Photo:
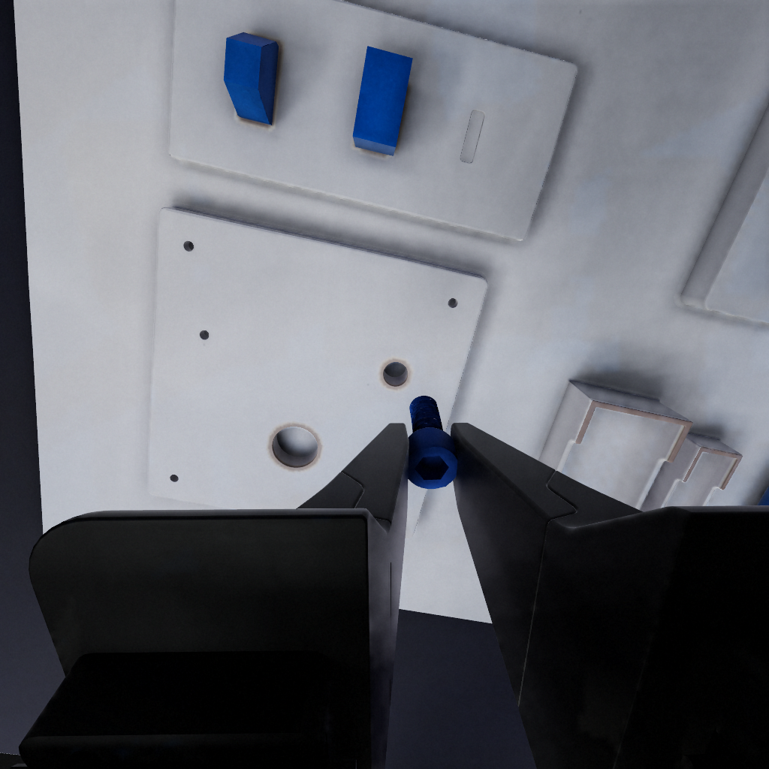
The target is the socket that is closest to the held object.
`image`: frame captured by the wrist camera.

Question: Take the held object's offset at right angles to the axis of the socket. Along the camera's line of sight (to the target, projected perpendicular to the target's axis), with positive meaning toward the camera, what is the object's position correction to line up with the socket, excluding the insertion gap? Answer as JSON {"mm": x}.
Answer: {"mm": -1.8}

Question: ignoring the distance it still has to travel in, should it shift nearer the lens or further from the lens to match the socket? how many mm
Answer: further from the lens, 1.8 mm

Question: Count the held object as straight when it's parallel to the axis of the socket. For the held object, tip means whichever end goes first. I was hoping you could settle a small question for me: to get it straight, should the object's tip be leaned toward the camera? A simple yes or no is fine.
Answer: No

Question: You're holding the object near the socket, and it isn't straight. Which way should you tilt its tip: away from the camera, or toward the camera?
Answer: away

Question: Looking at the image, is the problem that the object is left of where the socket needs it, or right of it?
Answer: It's right of it.

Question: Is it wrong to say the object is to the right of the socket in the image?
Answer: No

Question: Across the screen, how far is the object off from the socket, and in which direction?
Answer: 7.2 mm to the right

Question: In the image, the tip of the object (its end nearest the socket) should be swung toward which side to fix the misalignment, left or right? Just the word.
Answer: left

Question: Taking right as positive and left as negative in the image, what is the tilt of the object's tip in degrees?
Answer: 2°

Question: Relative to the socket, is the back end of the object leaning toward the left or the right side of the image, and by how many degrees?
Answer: Toward the left side, 2 degrees
